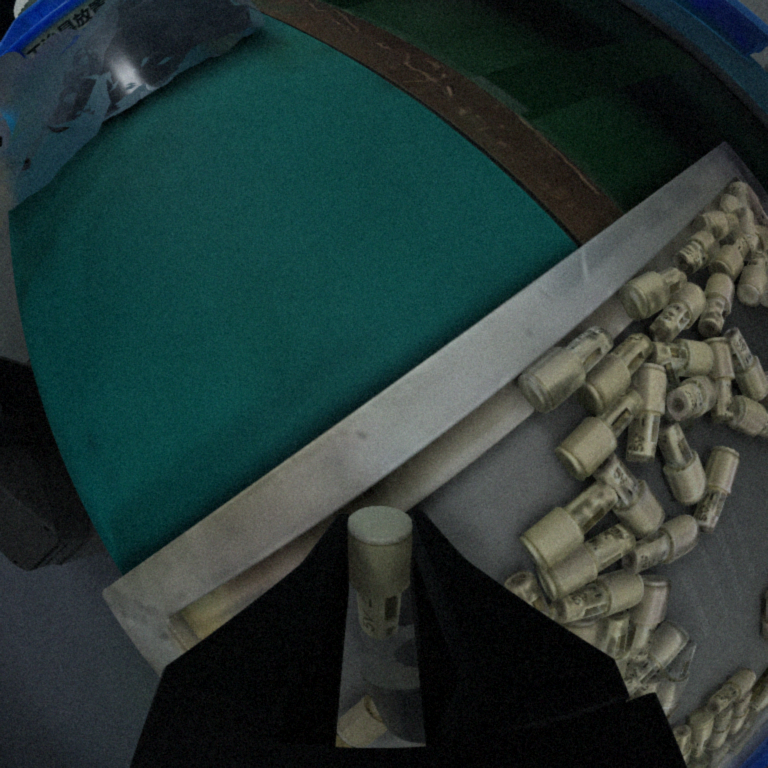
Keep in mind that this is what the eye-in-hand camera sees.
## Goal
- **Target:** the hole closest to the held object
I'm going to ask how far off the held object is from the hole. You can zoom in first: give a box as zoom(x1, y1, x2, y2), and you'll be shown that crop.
zoom(250, 498, 520, 768)
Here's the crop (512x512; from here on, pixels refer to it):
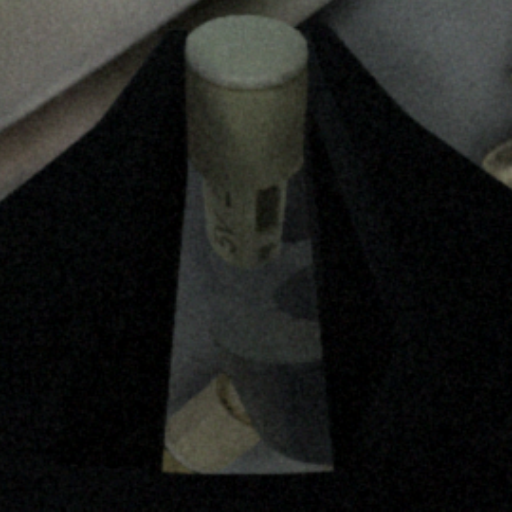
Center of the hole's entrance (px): (329, 286)
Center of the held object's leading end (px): (243, 242)
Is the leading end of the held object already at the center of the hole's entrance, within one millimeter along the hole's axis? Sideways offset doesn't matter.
No
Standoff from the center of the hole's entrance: 14.0 mm
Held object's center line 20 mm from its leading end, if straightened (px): (207, 148)
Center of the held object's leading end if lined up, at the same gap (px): (307, 226)
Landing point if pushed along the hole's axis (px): (266, 300)
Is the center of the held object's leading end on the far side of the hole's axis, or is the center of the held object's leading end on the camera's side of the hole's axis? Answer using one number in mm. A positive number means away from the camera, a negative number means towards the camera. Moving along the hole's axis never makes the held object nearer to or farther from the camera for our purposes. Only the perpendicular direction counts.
2.5
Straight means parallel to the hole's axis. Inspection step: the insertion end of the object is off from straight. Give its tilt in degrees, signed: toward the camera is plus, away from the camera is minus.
-24°
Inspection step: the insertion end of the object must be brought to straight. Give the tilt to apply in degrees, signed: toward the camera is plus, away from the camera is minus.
24°
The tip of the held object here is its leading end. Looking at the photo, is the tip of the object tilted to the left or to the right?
To the left.
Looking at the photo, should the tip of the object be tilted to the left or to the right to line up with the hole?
To the right.
